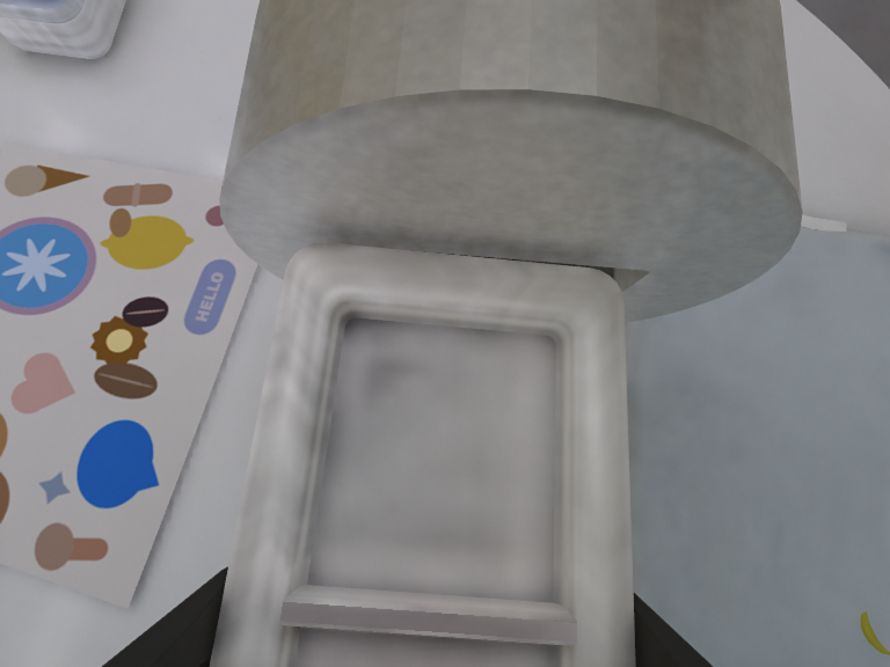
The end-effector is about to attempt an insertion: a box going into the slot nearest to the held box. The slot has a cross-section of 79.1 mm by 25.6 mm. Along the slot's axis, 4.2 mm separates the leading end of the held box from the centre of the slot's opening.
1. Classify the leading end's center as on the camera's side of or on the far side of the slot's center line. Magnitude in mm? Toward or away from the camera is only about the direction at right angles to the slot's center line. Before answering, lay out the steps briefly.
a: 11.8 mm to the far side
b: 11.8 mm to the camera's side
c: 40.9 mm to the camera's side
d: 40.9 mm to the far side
Leading end at (455, 272), slot at (489, 275)
Gap along the axis ≈ 4.2 mm
Pushed straight in, it lands at (456, 257)
Its miss has a component of 16.1 px towards the camera
Scale that way ≈ 1.37 px/mm
Offset = 16.1 / 1.37 = 11.8 mm
Final answer: b
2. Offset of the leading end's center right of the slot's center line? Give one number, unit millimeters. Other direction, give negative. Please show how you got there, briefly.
Leading end at (455, 272), slot at (489, 275)
Gap along the axis ≈ 4.2 mm
Pushed straight in, it lands at (456, 257)
Its miss has a component of 33.9 px left
Scale that way ≈ 3.76 px/mm
Offset = 33.9 / 3.76 = 9.0 mm
Final answer: -9.0
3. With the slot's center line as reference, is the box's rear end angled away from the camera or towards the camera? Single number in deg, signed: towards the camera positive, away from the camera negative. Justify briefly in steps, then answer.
If it were straight, the box would be seen about 70° from end-on
It's seen about 66° from end-on
Its rear end leans 70 - 66 = 4° towards the camera, so its leading end points away from the camera
Final answer: +4
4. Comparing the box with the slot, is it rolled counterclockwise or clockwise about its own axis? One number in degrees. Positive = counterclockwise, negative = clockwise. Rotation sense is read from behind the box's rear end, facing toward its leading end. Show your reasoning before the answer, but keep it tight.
Across its leading end, its midline runs from (316, 259) to (592, 285)
Matched to the slot, that would run from (316, 259) to (592, 285)
So it's rolled about 0°
Final answer: 0
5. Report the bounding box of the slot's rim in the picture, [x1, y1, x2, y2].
[338, 244, 652, 299]
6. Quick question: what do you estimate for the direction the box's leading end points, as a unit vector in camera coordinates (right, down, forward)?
[0.08, -0.96, 0.27]
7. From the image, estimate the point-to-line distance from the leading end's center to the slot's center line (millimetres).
14.9
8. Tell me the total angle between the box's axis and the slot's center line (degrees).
3
